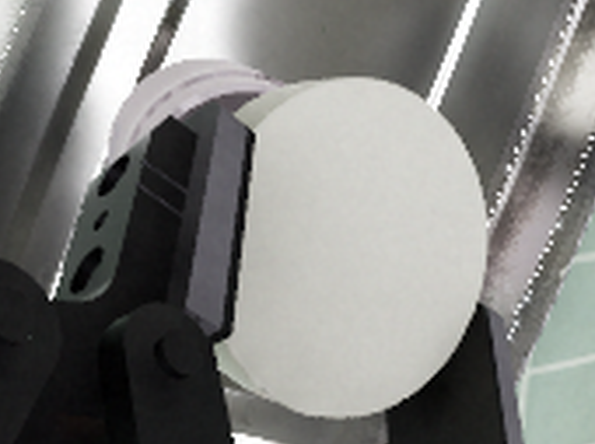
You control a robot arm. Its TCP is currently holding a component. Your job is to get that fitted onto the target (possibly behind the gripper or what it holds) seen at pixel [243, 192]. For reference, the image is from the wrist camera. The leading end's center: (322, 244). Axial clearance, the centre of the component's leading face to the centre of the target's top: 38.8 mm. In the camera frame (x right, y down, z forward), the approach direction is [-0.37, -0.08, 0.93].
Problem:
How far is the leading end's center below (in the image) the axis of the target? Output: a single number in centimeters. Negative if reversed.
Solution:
-0.11
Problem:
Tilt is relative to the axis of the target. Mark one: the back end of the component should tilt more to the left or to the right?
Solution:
left
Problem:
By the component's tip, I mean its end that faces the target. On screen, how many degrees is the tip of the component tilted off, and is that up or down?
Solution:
10°, down
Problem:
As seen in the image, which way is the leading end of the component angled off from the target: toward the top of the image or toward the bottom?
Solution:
bottom
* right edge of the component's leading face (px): (443, 222)
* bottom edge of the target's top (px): (247, 296)
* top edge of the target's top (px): (241, 81)
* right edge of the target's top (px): (348, 183)
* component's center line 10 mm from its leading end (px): (359, 249)
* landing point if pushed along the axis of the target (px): (255, 186)
